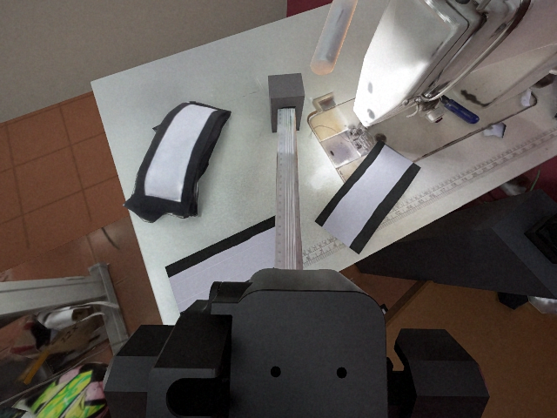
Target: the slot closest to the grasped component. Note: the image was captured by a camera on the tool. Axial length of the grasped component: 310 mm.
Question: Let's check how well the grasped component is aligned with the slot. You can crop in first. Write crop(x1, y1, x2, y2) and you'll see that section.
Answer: crop(240, 70, 340, 170)
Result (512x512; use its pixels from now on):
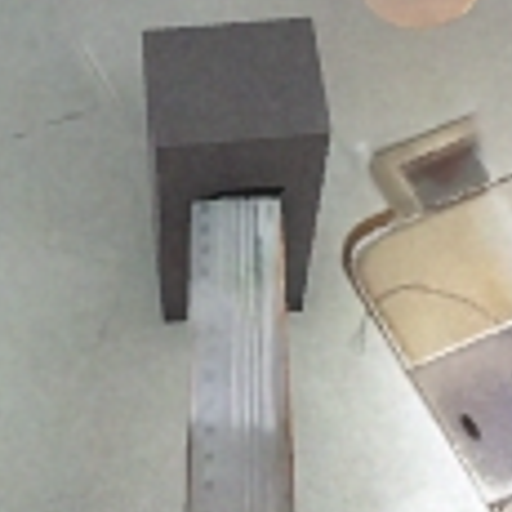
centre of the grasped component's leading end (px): (235, 201)
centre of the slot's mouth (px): (235, 194)
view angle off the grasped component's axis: 35 deg
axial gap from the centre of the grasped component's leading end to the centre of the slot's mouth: 2 mm
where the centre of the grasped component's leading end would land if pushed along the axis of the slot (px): (234, 194)
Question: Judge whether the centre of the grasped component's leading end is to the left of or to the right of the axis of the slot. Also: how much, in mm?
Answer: 0 mm
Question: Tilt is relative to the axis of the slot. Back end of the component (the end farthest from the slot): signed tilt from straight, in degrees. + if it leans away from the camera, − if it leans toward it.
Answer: -14°
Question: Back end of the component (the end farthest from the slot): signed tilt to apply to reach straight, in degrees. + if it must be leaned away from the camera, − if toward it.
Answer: 14°
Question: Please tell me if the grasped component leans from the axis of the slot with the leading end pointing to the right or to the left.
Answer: right
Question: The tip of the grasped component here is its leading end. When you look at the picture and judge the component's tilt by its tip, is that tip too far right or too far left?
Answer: The tip is too far right.
